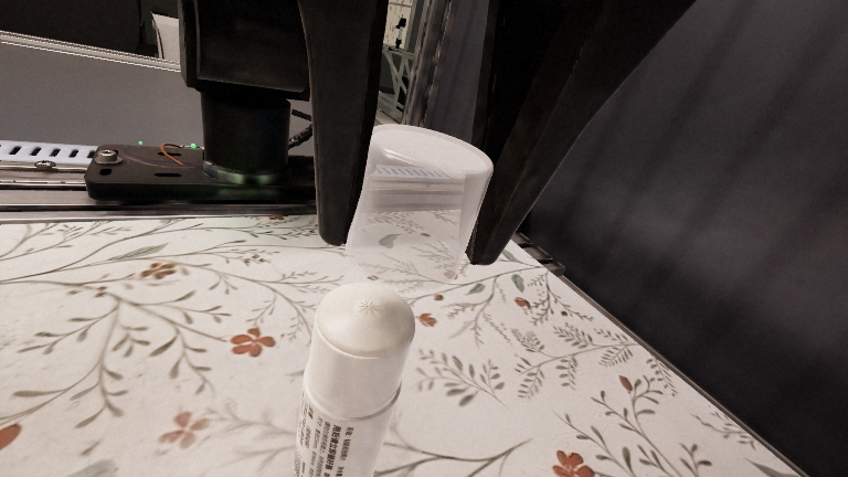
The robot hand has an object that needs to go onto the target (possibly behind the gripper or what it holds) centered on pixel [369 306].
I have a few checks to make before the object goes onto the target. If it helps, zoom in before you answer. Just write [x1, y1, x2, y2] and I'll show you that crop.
[250, 147, 580, 477]
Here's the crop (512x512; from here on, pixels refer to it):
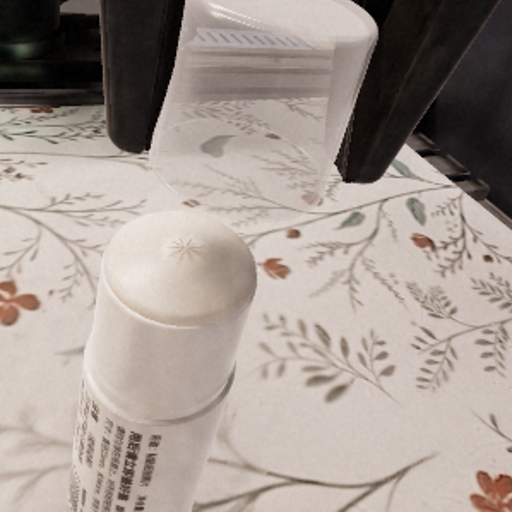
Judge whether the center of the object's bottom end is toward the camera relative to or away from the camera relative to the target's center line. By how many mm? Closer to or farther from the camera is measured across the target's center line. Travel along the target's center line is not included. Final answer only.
away, 6 mm
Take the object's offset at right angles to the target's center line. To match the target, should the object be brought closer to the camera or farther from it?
Closer
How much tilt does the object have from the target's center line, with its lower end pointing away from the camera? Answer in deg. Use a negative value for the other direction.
+1
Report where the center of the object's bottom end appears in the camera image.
[238, 164]
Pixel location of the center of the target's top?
[186, 248]
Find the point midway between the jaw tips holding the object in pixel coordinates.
[250, 143]
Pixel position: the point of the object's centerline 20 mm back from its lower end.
[272, 37]
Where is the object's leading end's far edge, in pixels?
[246, 122]
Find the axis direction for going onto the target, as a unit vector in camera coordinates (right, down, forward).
[-0.24, 0.84, 0.48]
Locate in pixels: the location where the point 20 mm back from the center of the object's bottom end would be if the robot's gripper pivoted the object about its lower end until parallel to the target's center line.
[271, 36]
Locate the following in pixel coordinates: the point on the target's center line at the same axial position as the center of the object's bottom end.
[201, 178]
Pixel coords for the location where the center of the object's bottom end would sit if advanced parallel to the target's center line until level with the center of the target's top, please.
[221, 230]
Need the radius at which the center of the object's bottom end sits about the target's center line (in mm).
7 mm
